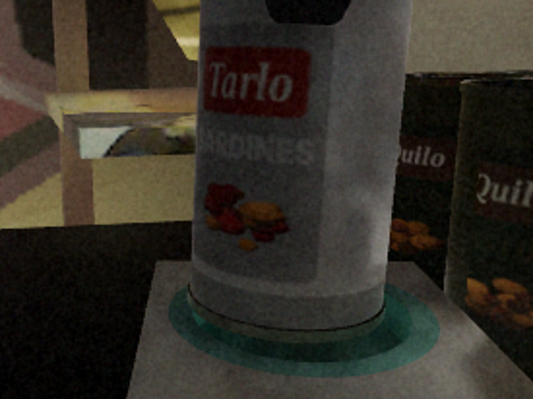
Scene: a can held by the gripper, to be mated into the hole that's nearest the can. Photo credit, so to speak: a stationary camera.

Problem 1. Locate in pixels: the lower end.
[283, 300]
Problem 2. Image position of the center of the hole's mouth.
[299, 309]
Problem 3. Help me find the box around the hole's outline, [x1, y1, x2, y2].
[192, 271, 411, 362]
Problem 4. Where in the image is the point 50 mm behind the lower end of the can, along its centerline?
[295, 118]
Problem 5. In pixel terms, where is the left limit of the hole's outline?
[193, 302]
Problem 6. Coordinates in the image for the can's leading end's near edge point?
[281, 341]
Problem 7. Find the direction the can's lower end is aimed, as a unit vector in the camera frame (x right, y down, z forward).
[-0.03, 0.98, 0.20]
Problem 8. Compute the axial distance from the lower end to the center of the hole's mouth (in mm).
2.5 mm
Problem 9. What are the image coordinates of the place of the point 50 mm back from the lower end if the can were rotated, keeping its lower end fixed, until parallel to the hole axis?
[289, 118]
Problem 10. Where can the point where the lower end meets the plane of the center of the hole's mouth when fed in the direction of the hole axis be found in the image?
[283, 308]
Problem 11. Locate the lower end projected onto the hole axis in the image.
[299, 301]
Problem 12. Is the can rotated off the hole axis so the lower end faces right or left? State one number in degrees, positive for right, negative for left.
-2
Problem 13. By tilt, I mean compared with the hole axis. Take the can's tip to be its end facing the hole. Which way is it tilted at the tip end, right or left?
left
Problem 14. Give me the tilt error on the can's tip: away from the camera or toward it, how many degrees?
Toward the camera, 2°
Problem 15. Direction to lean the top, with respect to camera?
Toward the camera.
